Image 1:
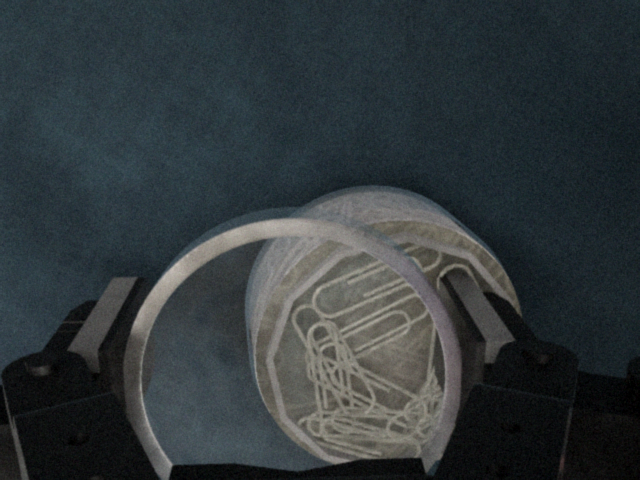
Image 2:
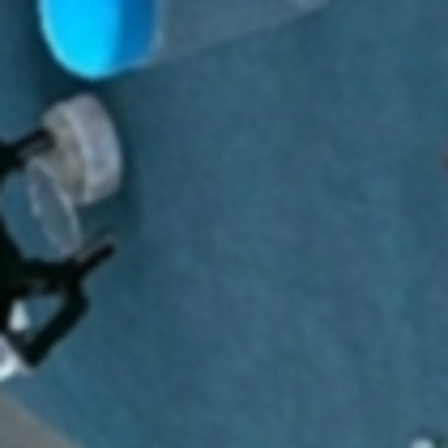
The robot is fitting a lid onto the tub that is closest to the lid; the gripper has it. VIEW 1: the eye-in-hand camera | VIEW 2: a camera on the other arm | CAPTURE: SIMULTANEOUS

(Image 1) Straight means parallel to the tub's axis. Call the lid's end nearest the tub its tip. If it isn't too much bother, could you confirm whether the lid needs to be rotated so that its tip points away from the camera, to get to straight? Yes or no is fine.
No
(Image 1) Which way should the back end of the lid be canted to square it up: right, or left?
It should be canted right.
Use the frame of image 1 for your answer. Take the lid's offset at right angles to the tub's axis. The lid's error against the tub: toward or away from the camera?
Toward
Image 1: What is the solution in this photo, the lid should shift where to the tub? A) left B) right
B
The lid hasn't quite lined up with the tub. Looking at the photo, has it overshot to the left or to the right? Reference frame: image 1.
It has overshot to the left.
